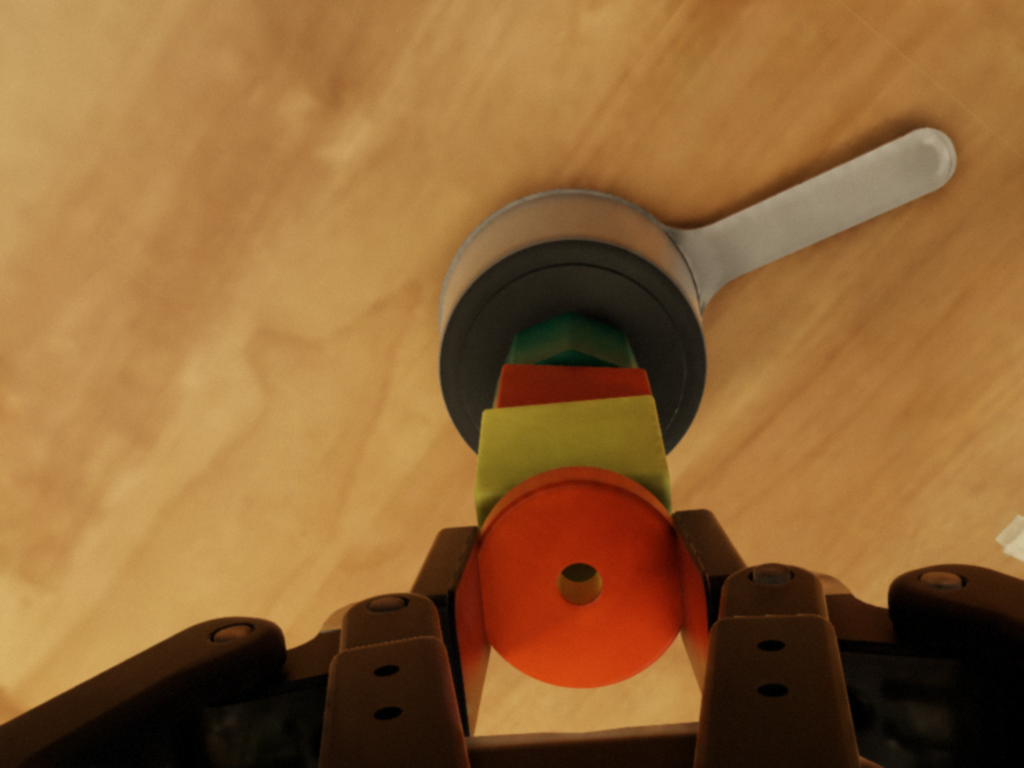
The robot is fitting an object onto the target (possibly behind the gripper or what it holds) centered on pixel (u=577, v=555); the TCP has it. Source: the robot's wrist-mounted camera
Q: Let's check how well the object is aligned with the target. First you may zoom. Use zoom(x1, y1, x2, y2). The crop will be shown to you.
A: zoom(420, 438, 750, 768)
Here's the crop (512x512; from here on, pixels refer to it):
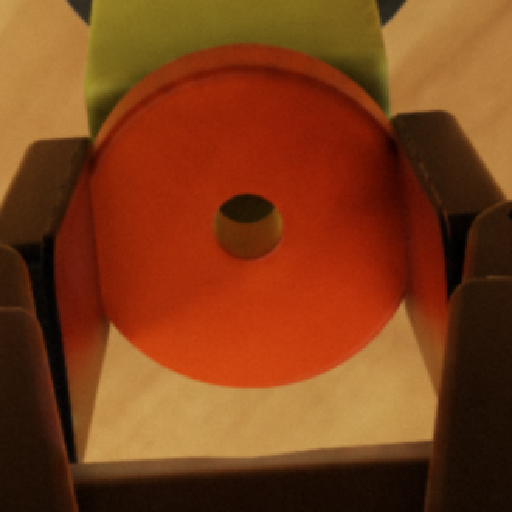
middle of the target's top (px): (244, 182)
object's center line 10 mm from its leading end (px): (248, 232)
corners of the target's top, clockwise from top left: (81, 82), (388, 57), (402, 278), (110, 298)
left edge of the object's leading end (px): (84, 202)
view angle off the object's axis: 22 degrees
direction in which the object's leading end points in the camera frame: [0.05, -0.19, 0.98]
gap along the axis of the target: 0.0030 m
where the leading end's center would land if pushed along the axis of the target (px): (245, 183)
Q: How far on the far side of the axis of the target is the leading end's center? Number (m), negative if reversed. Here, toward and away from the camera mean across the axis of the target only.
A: 0.0003
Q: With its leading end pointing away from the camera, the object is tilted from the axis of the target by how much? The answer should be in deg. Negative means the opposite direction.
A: 8
